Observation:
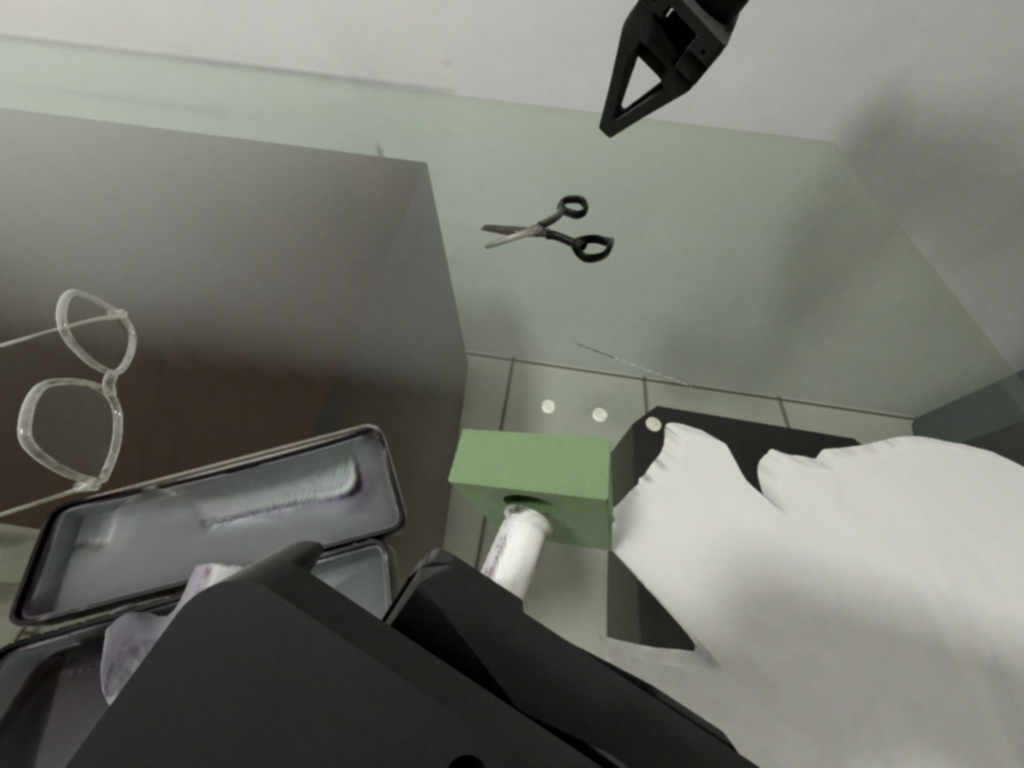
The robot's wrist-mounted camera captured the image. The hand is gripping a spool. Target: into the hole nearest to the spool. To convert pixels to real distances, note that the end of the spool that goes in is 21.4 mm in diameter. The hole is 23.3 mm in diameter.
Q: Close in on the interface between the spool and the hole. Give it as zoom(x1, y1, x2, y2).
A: zoom(480, 470, 610, 600)
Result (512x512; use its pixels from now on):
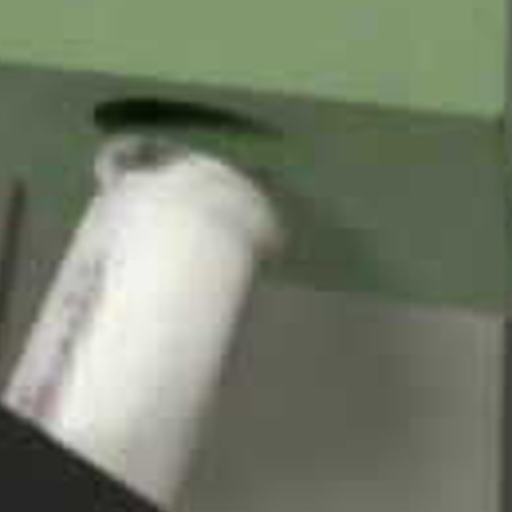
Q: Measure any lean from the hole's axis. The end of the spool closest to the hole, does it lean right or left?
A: It leans right.
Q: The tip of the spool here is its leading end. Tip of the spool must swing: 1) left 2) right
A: 1
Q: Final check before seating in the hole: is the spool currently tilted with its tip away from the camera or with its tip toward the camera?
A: It is tilted with its tip 3° away from the camera.
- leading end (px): (197, 183)
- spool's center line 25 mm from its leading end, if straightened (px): (156, 444)
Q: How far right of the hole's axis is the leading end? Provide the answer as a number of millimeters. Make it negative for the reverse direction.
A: +0.9
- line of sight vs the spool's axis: 74°
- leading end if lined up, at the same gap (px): (189, 179)
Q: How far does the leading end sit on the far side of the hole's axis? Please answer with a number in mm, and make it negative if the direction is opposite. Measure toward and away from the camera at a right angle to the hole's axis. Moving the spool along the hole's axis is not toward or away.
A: +1.0
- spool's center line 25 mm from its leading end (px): (103, 423)
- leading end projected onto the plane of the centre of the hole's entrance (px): (204, 139)
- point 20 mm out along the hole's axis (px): (165, 333)
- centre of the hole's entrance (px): (196, 135)
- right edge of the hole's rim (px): (303, 156)
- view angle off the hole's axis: 75°
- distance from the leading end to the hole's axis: 1.3 mm
